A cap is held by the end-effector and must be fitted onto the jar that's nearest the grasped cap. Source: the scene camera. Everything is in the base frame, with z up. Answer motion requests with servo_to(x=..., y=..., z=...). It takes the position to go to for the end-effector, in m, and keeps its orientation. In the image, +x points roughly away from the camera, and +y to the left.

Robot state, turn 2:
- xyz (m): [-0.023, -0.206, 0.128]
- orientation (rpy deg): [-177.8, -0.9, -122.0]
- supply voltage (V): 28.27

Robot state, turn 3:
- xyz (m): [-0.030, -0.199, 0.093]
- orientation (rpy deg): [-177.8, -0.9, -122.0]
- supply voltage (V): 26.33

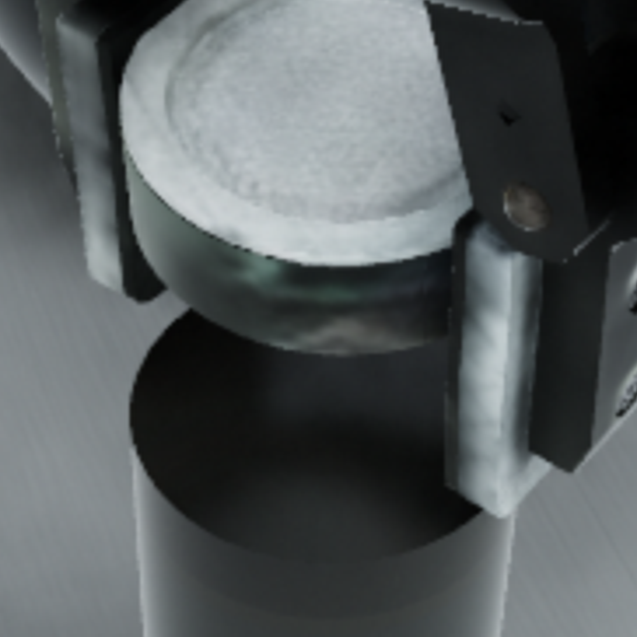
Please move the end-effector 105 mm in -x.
servo_to(x=-0.135, y=-0.199, z=0.093)
